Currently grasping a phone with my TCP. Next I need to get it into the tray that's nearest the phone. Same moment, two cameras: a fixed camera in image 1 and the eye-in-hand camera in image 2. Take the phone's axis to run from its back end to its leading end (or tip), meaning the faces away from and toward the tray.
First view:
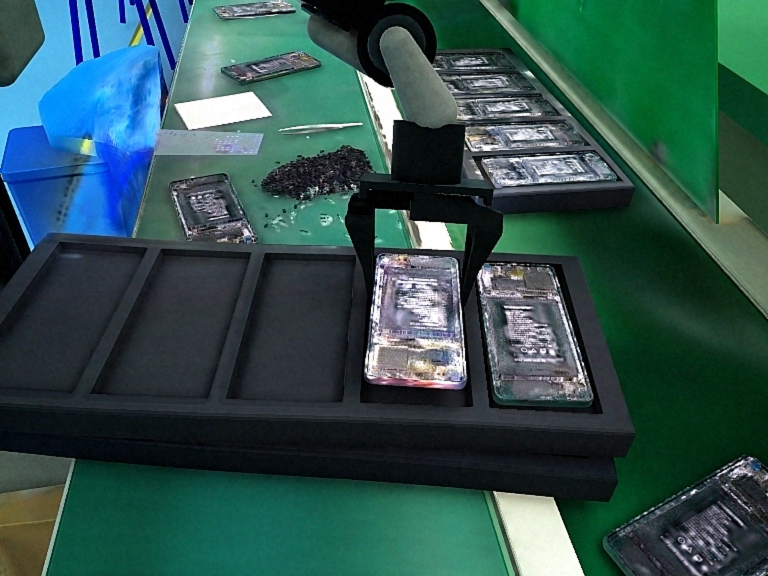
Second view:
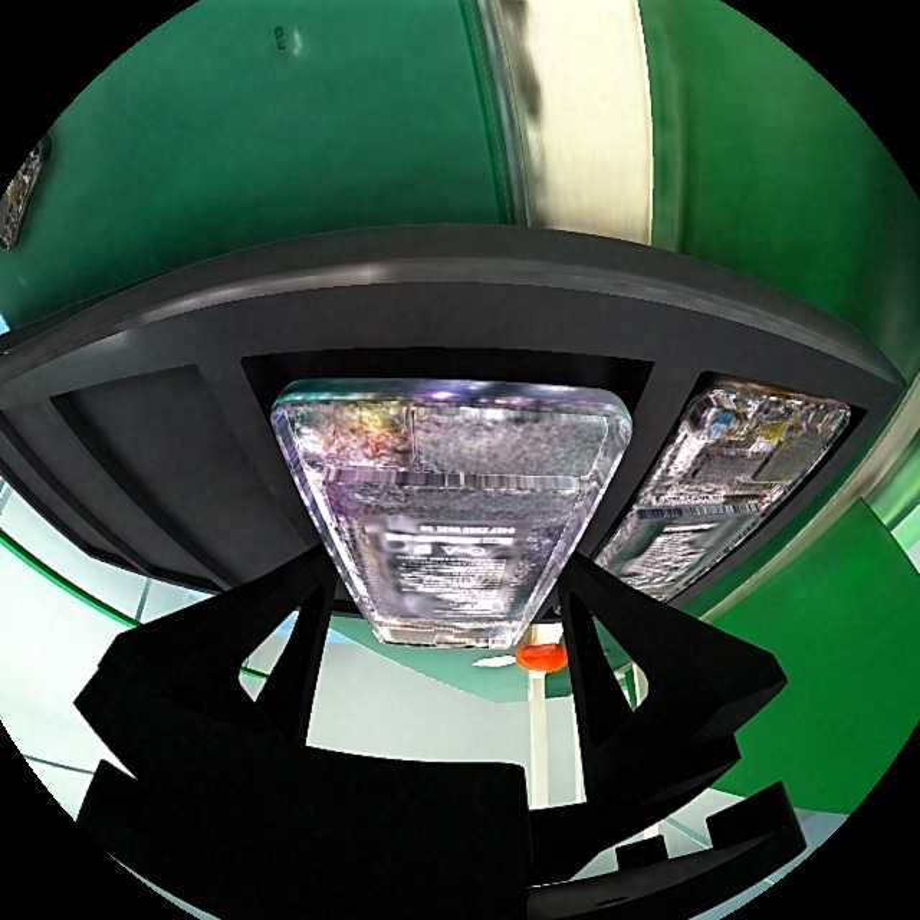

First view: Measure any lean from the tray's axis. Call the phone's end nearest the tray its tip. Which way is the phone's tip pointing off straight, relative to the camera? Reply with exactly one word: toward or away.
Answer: toward
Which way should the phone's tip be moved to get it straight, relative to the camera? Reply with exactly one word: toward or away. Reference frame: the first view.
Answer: away
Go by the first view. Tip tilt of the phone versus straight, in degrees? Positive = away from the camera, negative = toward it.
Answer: -4°
